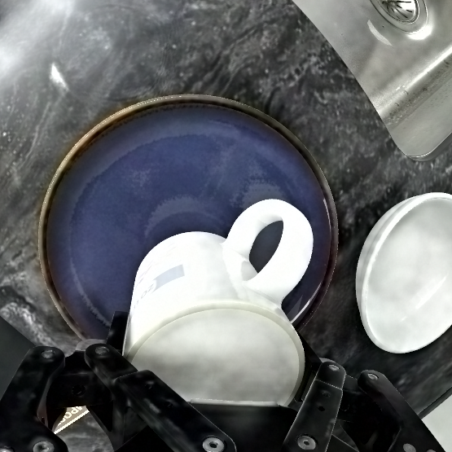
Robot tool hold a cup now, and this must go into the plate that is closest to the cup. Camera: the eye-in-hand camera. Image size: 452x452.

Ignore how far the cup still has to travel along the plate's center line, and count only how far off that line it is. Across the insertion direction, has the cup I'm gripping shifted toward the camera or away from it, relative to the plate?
It has shifted away from the camera.

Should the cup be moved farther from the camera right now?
No

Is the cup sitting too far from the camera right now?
Yes
